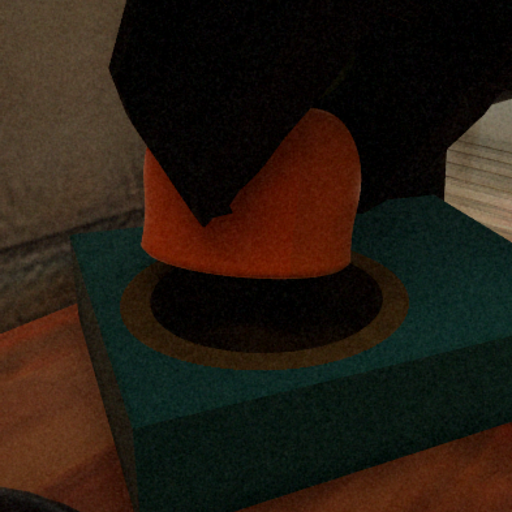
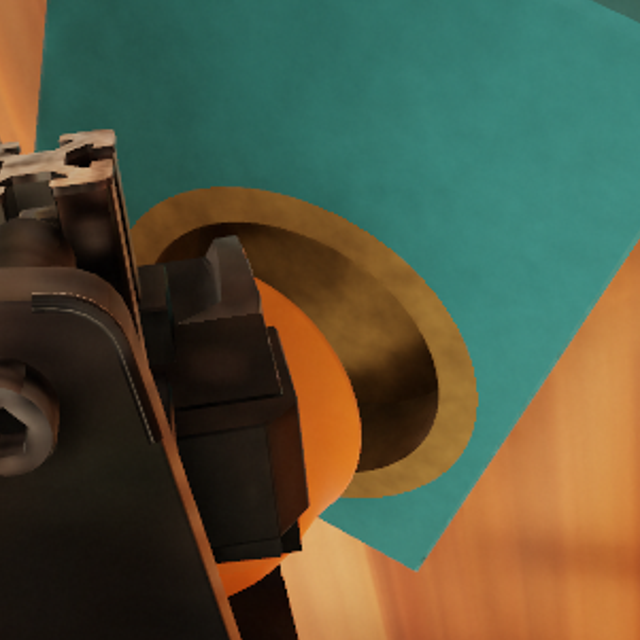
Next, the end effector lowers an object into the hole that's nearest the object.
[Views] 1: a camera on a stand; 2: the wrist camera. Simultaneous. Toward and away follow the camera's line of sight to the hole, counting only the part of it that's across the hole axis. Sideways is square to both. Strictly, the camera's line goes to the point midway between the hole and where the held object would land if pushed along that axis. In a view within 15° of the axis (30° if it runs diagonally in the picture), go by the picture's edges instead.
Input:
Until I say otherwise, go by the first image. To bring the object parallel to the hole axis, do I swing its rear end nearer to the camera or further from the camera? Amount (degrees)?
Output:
Nearer, 11.9°

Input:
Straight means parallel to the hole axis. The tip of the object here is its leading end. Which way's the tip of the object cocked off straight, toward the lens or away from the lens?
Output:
Toward

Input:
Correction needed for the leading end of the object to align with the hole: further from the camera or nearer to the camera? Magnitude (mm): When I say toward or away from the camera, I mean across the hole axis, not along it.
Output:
Nearer, 1.9 mm

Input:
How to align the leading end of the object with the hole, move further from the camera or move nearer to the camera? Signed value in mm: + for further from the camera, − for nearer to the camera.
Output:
-1.9

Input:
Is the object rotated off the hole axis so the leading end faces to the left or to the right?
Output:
Left

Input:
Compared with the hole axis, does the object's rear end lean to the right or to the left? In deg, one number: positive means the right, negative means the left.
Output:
+5.0
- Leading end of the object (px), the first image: (249, 254)
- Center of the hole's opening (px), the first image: (269, 292)
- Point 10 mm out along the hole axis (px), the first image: (270, 242)
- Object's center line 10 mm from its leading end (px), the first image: (254, 199)
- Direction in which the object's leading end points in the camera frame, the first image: [-0.13, 0.98, 0.18]
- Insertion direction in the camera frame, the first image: [-0.09, 0.92, 0.39]
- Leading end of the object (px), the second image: (237, 393)
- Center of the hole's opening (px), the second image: (286, 356)
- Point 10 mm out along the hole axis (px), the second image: (251, 407)
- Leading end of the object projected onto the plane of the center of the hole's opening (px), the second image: (261, 359)
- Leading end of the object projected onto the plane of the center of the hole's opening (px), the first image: (249, 288)

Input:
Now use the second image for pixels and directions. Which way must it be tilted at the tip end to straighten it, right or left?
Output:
left

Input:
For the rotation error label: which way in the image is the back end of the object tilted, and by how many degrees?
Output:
Left, 10.9°
